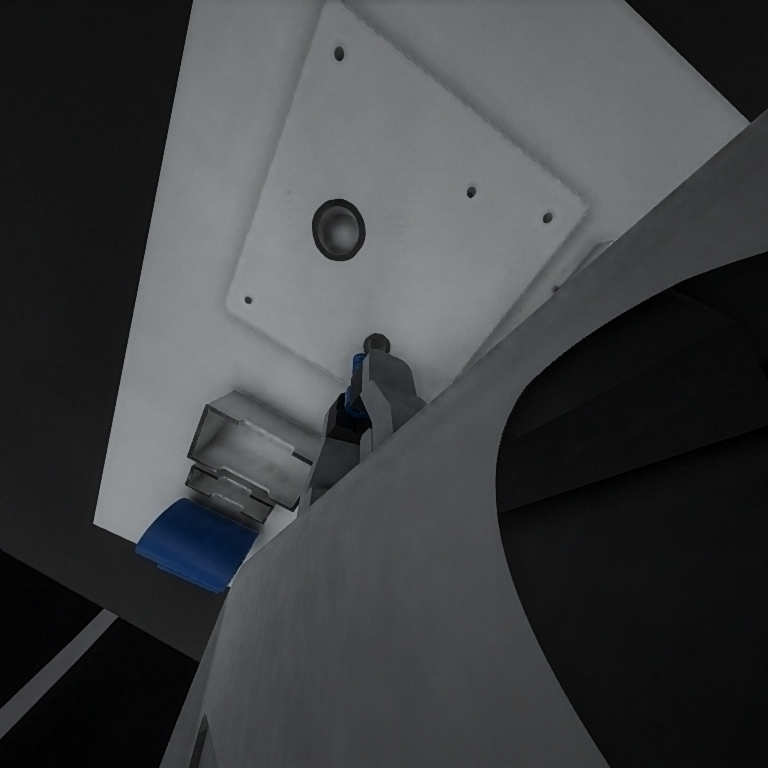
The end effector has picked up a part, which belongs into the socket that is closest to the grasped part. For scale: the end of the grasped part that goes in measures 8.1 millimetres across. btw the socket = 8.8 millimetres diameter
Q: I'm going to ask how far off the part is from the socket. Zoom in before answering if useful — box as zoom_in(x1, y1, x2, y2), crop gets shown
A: zoom_in(310, 320, 410, 420)
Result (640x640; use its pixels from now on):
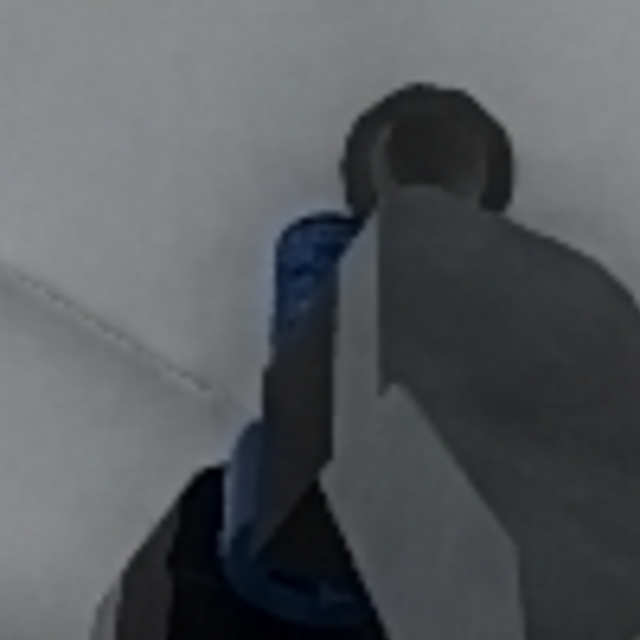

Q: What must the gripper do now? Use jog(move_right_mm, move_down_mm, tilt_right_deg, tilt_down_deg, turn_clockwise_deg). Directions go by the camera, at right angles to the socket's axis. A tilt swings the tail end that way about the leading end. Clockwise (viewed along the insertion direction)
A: jog(6.6, -5.3, -8, -27, 0)

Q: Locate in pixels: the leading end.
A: (331, 255)

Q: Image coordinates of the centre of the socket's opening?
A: (426, 173)

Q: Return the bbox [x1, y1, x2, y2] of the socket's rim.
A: [367, 113, 486, 231]

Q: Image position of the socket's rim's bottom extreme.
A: (427, 232)

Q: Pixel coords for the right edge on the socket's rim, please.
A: (487, 174)

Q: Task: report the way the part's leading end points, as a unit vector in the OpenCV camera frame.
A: [-0.06, -0.72, 0.69]

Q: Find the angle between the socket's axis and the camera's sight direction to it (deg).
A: 12.2

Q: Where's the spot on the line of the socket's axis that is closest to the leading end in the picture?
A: (420, 183)
